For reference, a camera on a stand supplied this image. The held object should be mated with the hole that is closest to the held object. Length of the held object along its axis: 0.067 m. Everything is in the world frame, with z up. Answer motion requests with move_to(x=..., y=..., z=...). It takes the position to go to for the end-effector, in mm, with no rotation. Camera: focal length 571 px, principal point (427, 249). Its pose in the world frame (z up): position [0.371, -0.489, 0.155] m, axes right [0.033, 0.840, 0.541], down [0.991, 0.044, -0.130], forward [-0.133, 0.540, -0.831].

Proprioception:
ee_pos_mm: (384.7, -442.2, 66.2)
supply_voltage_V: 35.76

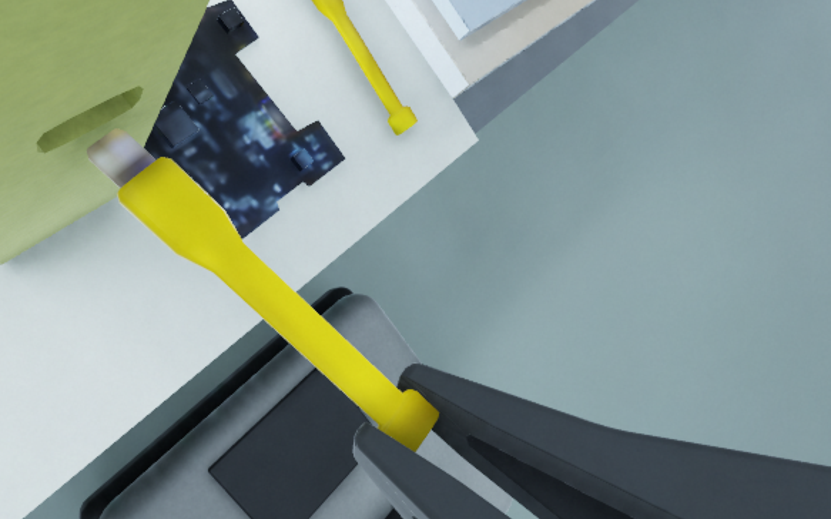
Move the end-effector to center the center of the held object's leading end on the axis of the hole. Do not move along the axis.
move_to(x=384.8, y=-442.3, z=69.6)

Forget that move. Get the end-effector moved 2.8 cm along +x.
move_to(x=412.7, y=-442.2, z=66.2)
